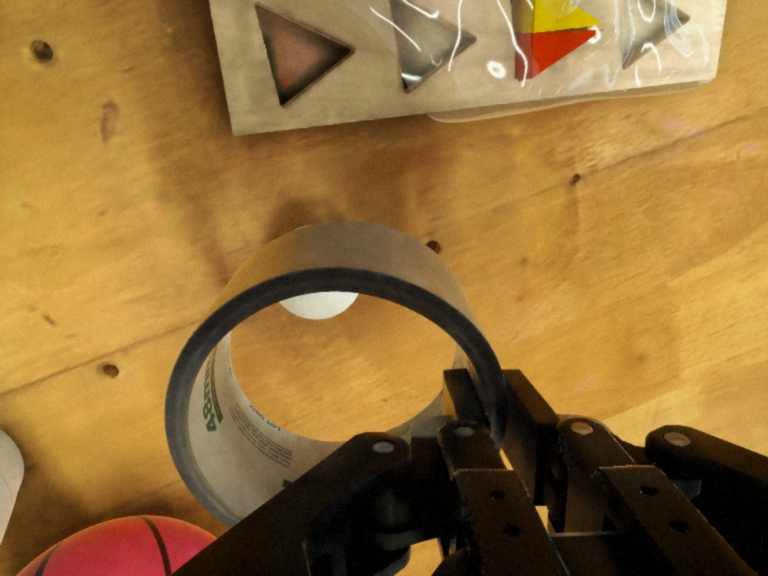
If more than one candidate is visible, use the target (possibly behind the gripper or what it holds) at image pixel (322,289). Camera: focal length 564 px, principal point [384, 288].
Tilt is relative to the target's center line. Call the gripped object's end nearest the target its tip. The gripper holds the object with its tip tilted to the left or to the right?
The tip is tilted to the right.
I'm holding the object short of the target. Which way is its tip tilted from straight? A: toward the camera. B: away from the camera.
B
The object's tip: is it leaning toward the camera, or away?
away
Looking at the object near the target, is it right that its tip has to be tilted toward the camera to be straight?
Yes
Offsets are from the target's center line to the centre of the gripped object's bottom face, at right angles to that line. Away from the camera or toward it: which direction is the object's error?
Away from the camera.
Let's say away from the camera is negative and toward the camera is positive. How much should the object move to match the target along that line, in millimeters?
+8.6 mm
